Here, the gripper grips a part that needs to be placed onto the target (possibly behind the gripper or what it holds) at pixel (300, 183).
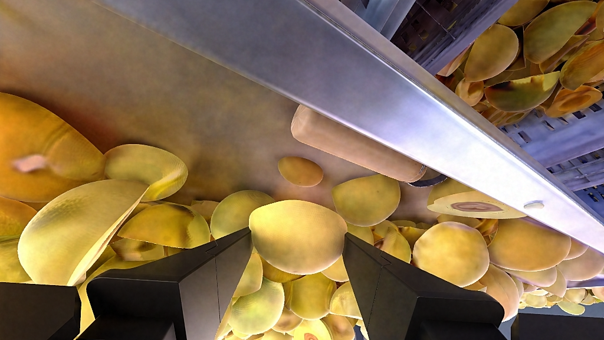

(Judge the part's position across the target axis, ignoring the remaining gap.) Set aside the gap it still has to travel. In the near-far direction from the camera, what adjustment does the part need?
Move it nearer the camera.

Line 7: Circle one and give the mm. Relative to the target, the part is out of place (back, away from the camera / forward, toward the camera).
Back, away from the camera, 3.2 mm

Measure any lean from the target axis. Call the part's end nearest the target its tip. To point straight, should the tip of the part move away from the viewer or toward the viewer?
toward

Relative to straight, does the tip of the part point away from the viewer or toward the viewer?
away

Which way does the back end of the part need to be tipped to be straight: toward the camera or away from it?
The back end needs to be tipped away from the camera.
